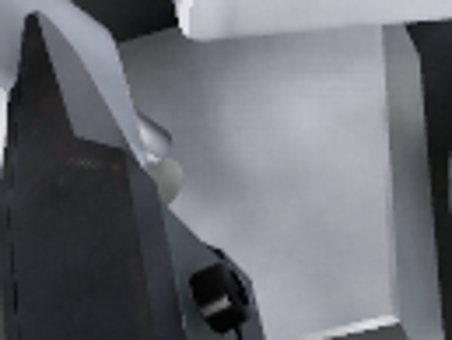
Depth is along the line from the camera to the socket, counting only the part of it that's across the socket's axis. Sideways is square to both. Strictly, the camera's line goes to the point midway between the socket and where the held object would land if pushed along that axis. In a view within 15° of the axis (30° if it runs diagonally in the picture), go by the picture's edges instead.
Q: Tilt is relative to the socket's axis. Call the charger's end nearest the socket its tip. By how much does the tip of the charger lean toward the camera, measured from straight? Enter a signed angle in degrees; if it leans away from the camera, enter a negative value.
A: -20.7°
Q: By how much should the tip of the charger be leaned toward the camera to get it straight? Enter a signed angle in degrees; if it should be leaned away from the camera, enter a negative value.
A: 20.7°
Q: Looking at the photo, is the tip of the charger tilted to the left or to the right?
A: To the right.
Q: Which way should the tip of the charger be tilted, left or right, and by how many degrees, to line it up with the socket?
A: Left, 13.0 degrees
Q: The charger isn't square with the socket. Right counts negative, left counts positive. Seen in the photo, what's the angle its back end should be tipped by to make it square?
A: -13.0°
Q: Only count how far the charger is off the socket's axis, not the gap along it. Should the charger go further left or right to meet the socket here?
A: left
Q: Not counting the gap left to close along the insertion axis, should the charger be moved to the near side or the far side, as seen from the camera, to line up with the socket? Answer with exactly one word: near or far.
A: near
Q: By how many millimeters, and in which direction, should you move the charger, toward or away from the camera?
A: 2.7 mm toward the camera
